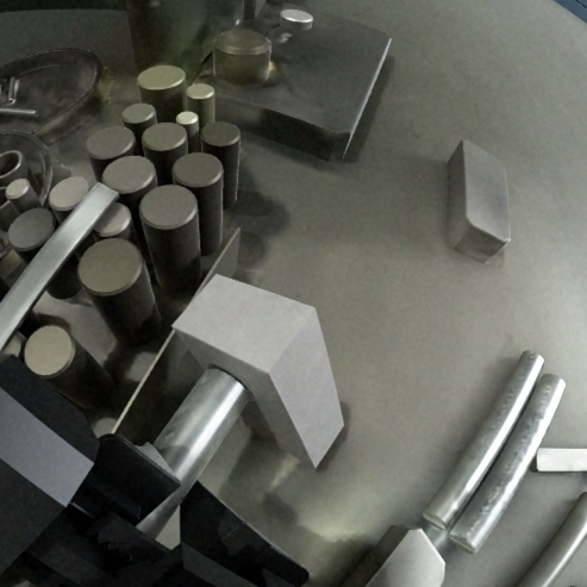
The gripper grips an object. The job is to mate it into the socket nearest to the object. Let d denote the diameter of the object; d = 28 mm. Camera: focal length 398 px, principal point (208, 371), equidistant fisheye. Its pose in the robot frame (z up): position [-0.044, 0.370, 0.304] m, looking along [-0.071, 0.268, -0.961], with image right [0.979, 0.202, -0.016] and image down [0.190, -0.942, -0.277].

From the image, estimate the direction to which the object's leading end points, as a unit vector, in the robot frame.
[0.36, 0.92, -0.14]
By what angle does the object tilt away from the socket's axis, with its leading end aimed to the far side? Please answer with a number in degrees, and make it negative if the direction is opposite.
8
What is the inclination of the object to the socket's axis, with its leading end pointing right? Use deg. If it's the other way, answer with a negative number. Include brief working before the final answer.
Leading end at (228, 384)
50 mm back along its center line: (175, 460)
If it were straight, that would be at (170, 458)
The difference has a component of 5.4 px right
At about 1.95 px/mm, that's 5.4 / 1.95 = 2.8 mm
Its back end leans asin(2.8 / 50) = 3° that way, so its leading end points left
So: -3
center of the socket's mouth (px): (231, 382)
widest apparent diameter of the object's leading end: 52 px
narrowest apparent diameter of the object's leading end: 19 px
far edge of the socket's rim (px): (227, 387)
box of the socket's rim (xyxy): [207, 363, 255, 400]
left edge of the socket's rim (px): (207, 364)
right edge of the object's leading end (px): (249, 398)
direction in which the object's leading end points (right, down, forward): [0.54, -0.76, 0.35]
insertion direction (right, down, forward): [0.61, -0.77, 0.21]
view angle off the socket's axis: 77°
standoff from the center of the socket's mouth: 2.4 mm
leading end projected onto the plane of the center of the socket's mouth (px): (230, 380)
